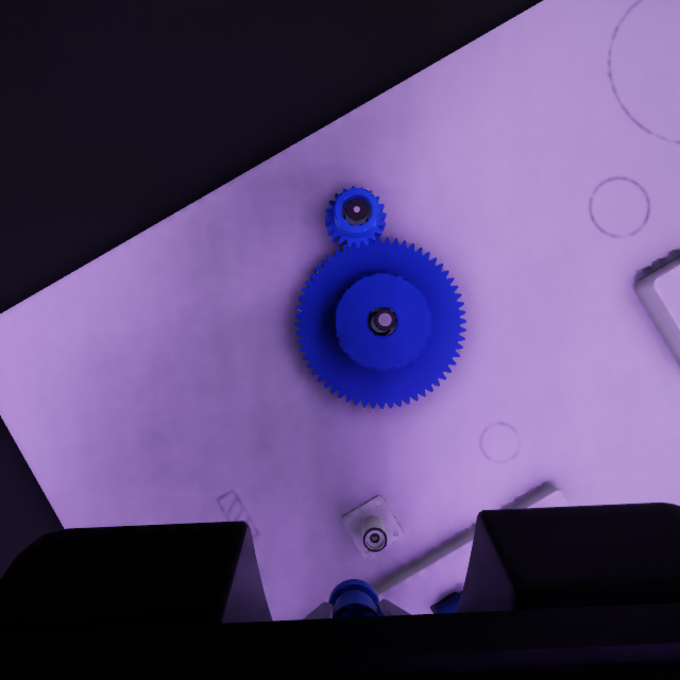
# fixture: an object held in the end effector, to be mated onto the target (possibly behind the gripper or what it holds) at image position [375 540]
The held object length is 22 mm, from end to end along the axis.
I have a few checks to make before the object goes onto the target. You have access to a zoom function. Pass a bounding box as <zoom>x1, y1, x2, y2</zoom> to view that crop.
<zoom>260, 500, 440, 680</zoom>
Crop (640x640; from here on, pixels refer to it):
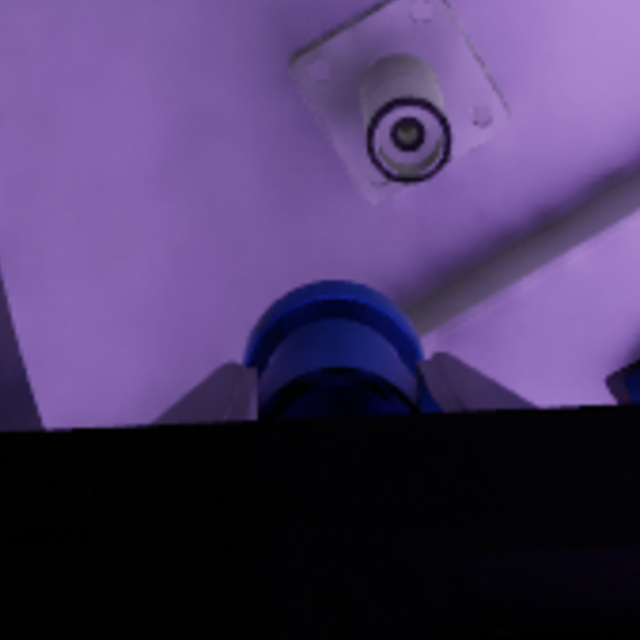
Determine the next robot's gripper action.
Shift the object 8.9 mm right and 6.1 mm closer to the camera. Then push it straight on.
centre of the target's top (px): (409, 141)
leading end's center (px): (333, 370)
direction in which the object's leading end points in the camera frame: [0.00, 0.03, 1.00]
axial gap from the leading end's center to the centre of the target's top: 33.4 mm
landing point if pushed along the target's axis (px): (325, 215)
